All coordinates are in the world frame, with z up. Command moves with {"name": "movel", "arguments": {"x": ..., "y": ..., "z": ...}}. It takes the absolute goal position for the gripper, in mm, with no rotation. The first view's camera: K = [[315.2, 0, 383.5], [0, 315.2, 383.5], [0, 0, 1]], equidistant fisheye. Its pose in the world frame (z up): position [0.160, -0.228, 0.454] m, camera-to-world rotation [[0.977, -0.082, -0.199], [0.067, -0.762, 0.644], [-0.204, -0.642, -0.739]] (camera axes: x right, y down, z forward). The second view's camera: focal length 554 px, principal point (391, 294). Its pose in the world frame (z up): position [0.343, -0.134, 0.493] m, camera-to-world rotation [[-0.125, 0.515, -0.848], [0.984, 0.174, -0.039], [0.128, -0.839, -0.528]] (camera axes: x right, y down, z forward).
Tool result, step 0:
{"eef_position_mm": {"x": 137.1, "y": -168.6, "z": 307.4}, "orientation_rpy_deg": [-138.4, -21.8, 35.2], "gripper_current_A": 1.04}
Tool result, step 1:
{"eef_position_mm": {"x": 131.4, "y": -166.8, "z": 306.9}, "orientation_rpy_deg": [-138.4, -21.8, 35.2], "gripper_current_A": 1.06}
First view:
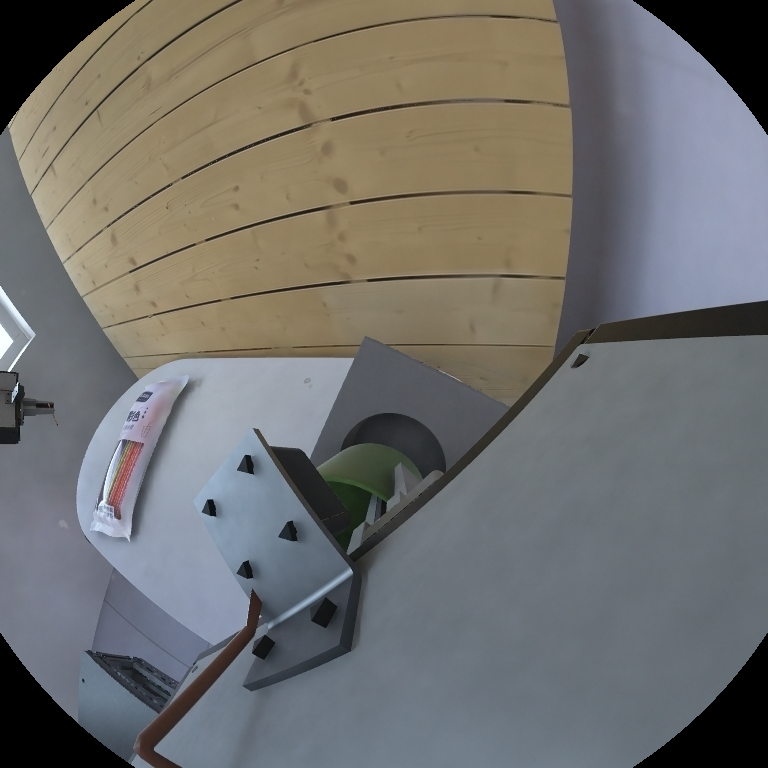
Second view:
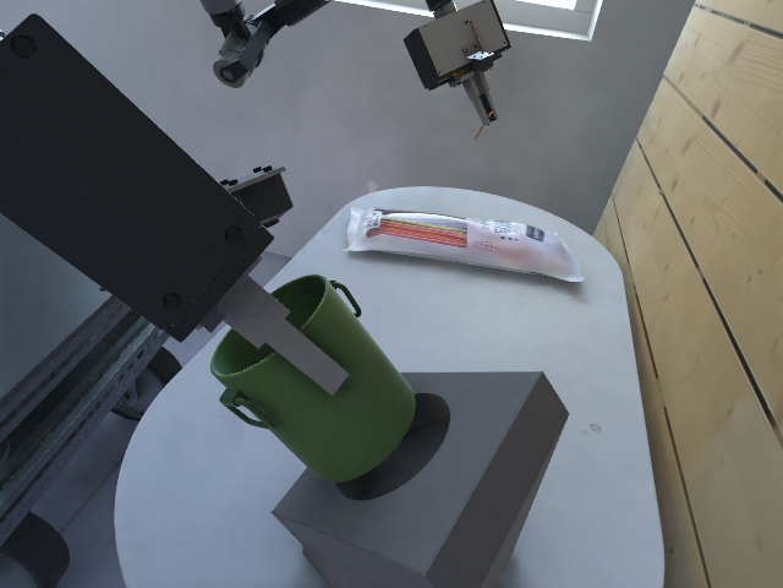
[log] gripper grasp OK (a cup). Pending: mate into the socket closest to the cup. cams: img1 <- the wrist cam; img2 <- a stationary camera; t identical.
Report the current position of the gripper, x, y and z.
{"x": 131.4, "y": -166.8, "z": 306.9}
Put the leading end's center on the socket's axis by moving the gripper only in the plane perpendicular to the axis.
{"name": "movel", "arguments": {"x": 144.6, "y": -153.3, "z": 319.5}}
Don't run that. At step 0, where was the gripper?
{"x": 137.1, "y": -168.6, "z": 307.4}
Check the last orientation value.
[-138.4, -21.8, 35.2]
